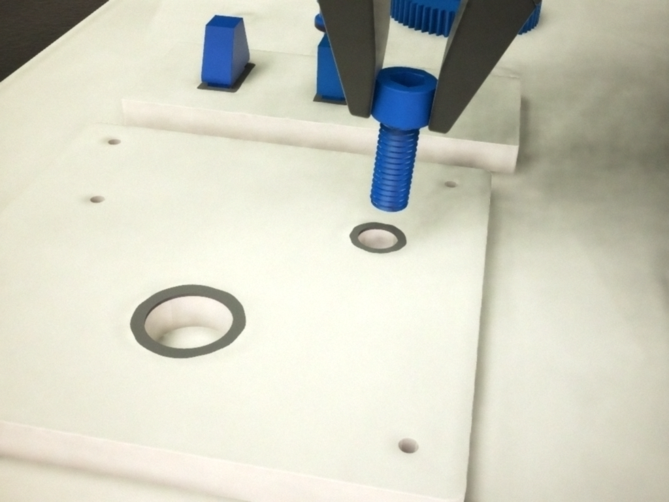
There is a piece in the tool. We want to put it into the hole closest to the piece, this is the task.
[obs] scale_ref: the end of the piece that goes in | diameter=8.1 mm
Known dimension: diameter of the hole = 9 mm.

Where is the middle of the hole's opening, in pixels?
[377, 237]
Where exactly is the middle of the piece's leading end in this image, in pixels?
[388, 201]
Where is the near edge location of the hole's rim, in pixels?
[376, 248]
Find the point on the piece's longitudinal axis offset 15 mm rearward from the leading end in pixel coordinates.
[398, 138]
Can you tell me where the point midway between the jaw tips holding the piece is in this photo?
[395, 117]
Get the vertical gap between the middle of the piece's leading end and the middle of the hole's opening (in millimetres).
13.0
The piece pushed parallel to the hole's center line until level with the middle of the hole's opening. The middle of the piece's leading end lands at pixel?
[384, 252]
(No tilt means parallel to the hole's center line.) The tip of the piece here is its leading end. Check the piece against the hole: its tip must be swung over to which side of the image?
Right
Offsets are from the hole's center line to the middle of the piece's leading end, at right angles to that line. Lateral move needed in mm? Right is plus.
-1.7 mm
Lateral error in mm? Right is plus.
1.7 mm
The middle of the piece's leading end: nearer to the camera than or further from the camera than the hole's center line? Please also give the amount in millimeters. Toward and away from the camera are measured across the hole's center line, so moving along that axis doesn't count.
5.7 mm nearer
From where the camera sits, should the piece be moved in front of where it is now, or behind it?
behind
